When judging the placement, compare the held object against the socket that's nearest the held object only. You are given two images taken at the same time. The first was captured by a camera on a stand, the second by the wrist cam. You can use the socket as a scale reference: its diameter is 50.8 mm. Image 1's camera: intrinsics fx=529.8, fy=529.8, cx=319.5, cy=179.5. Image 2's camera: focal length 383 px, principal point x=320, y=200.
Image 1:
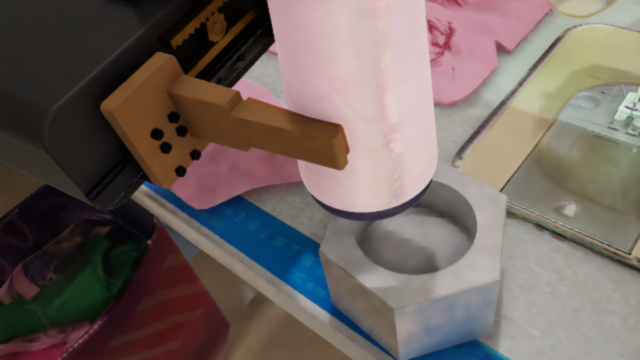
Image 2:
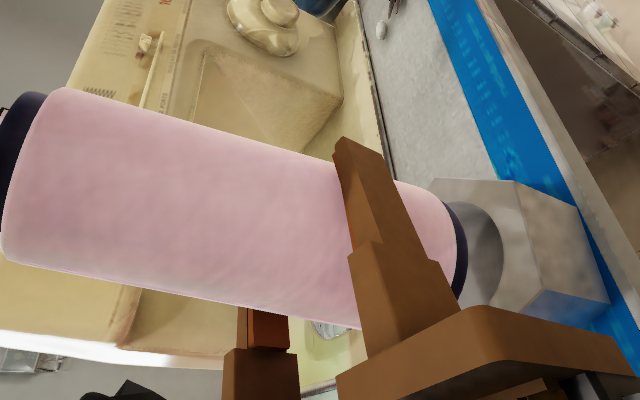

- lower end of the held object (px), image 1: x=369, y=172
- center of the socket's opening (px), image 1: x=413, y=222
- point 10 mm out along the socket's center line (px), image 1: x=412, y=207
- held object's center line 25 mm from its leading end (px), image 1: x=362, y=122
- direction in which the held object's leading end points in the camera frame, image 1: [0.16, 0.67, 0.72]
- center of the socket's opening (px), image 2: x=448, y=259
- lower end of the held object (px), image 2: x=412, y=261
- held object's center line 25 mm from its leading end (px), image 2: x=354, y=248
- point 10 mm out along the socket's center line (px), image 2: x=431, y=255
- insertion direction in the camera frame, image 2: [0.85, 0.24, 0.46]
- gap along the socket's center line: 33.4 mm
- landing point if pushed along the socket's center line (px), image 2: x=476, y=276
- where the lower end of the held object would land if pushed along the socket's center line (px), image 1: x=376, y=227

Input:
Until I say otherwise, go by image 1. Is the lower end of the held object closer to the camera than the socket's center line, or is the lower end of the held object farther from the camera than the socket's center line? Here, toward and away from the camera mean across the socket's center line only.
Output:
closer

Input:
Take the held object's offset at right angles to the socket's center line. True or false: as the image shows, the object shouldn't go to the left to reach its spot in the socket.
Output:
True

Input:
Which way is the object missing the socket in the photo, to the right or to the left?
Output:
It's missing it to the left.

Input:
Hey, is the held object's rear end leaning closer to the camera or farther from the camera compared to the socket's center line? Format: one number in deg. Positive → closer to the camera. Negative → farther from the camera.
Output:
1

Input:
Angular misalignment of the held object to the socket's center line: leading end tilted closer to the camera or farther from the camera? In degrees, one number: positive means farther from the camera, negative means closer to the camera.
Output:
1

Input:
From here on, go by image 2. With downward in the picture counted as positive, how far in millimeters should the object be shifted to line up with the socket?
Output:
-4.0 mm

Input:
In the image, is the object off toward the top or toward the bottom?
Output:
Bottom

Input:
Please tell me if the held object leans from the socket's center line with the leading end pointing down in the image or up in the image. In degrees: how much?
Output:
1 deg down

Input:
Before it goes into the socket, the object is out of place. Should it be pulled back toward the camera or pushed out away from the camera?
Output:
Pushed out

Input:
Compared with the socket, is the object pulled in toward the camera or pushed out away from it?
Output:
Pulled in
